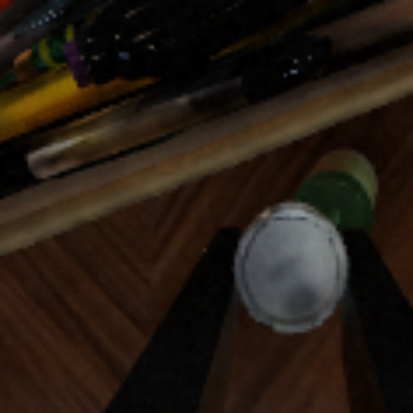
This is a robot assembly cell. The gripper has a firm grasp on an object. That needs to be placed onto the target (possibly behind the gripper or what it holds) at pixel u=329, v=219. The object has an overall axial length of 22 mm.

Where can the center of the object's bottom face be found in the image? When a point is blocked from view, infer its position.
(291, 252)
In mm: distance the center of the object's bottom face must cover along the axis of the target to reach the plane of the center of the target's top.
Hard to tell from nearly end-on: probably 6 to 24 mm. A look from the side would help.
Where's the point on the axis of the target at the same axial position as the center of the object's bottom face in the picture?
(325, 237)
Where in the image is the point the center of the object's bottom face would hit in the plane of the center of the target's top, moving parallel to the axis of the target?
(299, 233)
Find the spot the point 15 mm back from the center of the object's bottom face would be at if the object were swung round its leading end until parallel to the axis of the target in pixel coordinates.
(282, 277)
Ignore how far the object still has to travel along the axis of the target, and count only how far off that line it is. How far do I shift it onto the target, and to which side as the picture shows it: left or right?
6.5 mm to the right
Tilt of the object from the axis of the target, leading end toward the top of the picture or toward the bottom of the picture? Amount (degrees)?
7.4 deg down
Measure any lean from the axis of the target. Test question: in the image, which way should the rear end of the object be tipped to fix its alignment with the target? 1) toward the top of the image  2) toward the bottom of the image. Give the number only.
2
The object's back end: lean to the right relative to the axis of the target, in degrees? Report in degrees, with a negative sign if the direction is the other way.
7.0
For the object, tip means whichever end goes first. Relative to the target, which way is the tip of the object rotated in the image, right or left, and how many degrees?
Left, 7.0 degrees
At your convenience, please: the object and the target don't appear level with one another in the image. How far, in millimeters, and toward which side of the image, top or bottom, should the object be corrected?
Toward the top, 2.9 mm
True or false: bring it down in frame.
False
